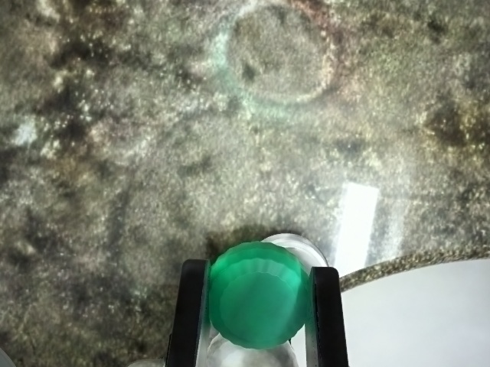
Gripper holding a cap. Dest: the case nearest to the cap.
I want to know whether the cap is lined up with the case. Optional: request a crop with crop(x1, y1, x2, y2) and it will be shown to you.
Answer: crop(130, 77, 420, 367)
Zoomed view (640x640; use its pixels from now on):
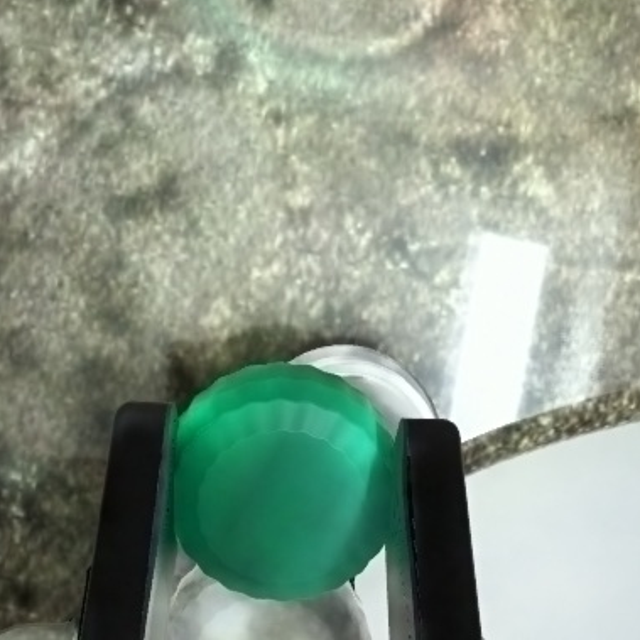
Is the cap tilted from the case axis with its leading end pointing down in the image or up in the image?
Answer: Up
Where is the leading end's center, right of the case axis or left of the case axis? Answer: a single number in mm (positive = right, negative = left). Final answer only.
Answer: -10
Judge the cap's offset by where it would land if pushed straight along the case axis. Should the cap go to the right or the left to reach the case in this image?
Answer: The right
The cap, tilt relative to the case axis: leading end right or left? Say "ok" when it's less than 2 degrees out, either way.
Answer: ok
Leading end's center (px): (280, 469)
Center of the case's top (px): (349, 455)
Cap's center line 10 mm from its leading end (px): (282, 507)
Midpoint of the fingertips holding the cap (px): (284, 441)
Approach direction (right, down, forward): [0.01, 0.00, 1.00]
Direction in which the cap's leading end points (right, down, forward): [0.01, -0.24, 0.97]
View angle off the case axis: 14.5 degrees
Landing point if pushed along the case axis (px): (279, 456)
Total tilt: 13.7 degrees
